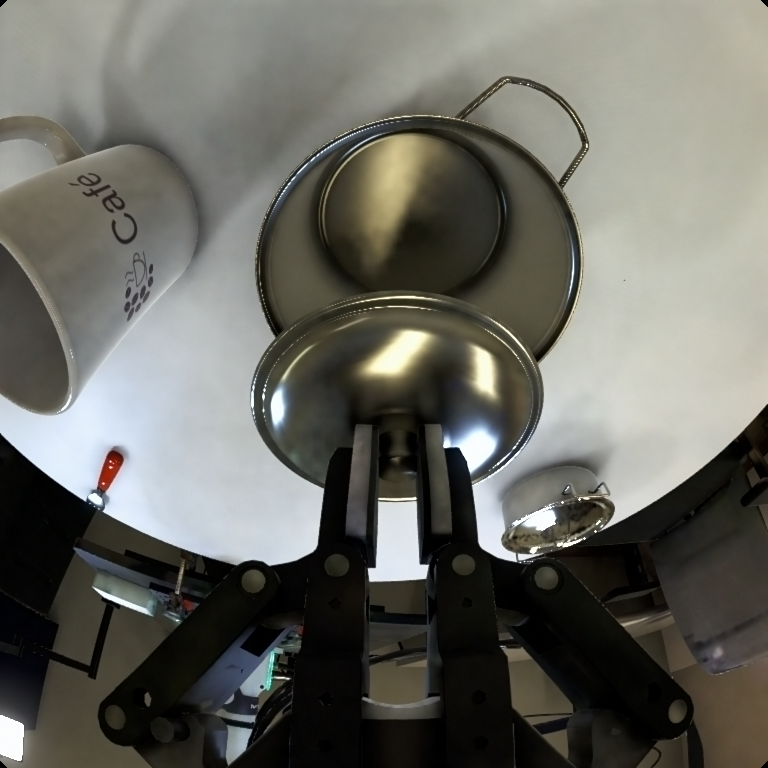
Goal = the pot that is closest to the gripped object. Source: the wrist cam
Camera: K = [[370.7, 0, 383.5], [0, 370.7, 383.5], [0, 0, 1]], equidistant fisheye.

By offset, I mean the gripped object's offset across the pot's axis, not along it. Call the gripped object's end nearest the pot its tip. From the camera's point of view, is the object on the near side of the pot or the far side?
The far side.
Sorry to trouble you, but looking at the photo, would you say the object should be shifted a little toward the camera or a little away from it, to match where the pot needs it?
toward
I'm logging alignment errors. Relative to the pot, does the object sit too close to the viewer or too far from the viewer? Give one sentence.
It sits too far from the viewer.
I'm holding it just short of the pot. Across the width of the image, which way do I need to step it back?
To the right.
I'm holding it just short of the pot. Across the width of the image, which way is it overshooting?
To the left.
